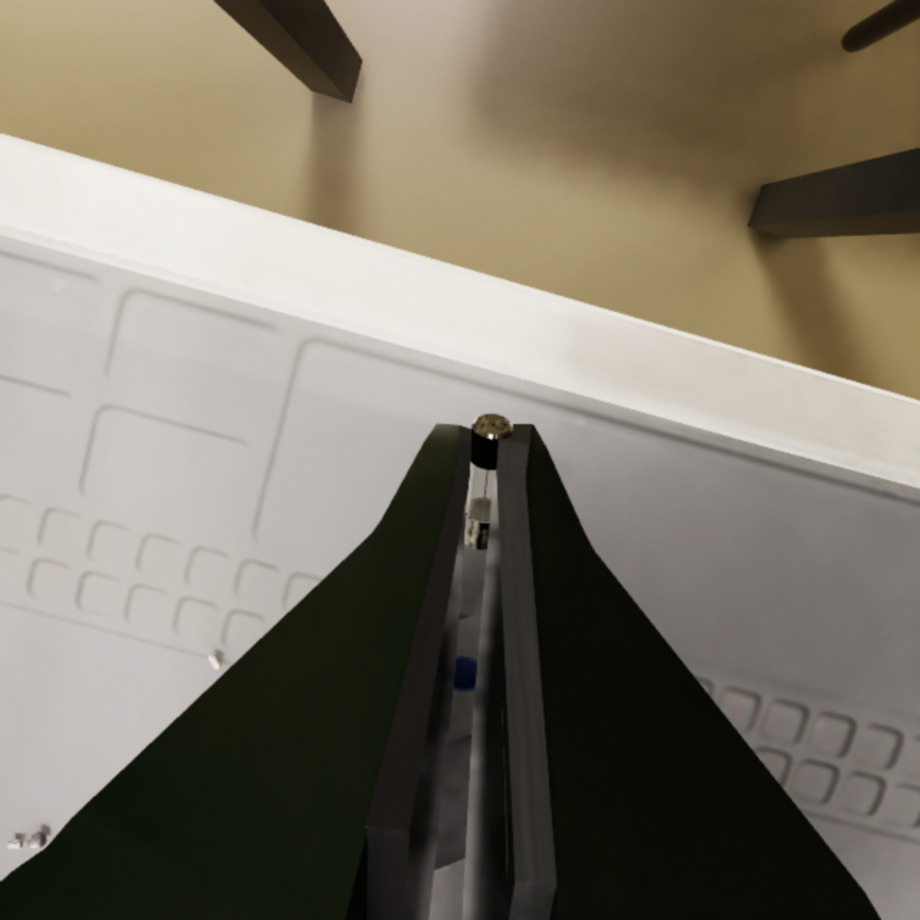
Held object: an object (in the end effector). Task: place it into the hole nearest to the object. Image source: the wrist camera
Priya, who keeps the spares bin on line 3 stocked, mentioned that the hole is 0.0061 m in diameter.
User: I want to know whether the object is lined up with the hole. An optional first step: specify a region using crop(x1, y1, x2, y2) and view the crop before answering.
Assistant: crop(290, 380, 670, 760)
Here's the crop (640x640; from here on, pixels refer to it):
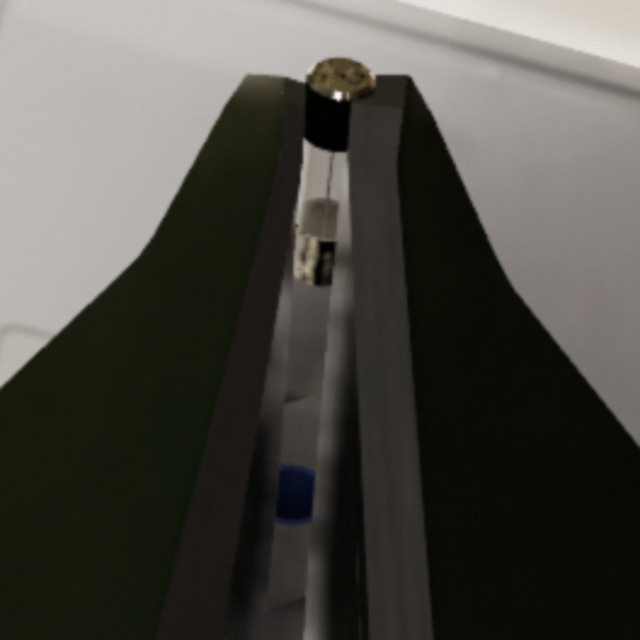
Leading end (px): (319, 268)
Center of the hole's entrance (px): (290, 494)
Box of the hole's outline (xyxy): [257, 469, 324, 519]
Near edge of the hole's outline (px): (287, 519)
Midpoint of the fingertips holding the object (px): (324, 219)
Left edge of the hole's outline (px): (257, 490)
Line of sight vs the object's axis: 47°
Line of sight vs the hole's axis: 44°
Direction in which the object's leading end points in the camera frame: [-0.07, 0.78, 0.62]
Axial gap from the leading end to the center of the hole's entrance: 26 mm
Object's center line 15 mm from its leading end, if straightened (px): (337, 113)
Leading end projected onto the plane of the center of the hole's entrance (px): (293, 494)

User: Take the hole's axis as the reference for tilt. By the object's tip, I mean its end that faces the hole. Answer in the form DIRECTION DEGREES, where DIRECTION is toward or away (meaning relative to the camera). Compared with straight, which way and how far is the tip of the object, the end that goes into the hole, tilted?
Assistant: away 5

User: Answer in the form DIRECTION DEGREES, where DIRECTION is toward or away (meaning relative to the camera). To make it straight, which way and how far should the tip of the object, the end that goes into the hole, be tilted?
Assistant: toward 5
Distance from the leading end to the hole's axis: 0 mm
